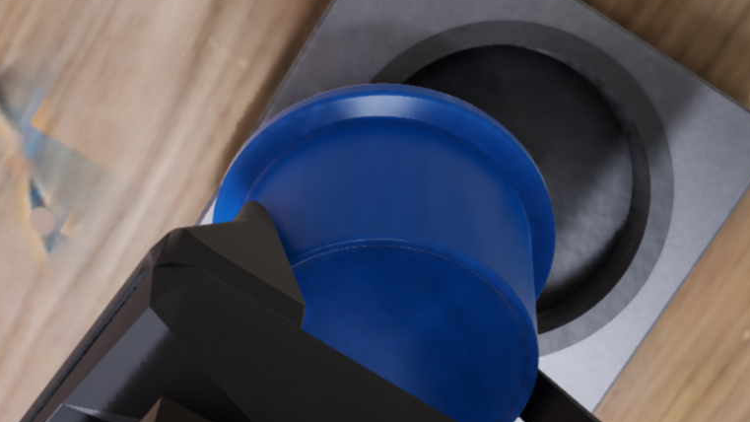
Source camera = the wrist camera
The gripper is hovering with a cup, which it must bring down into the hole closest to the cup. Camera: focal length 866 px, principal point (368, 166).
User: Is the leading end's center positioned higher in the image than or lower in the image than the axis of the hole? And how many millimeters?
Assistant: lower, 5.2 mm

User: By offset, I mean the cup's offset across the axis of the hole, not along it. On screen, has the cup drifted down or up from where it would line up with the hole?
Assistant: Down

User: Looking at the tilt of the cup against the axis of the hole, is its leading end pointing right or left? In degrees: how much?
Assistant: right, 1°

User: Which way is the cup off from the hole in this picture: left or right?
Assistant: left

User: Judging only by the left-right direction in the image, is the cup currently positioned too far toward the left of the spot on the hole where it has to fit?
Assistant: Yes

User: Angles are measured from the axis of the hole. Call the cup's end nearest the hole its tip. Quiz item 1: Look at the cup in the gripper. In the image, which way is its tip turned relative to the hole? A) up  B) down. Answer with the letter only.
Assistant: A
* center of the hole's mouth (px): (500, 195)
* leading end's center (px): (383, 237)
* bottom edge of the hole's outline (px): (497, 340)
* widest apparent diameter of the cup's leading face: 338 px
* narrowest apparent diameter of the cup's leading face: 281 px
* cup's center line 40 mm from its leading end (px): (380, 347)
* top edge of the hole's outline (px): (503, 44)
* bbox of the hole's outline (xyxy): [351, 44, 650, 340]
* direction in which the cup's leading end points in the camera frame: [0.03, -0.49, 0.87]

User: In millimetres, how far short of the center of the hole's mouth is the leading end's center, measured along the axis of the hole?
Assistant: Can't tell exactly when looking along the axis: probably 11 to 37 mm. A look from the side would settle it.
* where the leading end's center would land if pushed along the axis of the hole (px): (381, 214)
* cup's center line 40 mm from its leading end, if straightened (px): (385, 279)
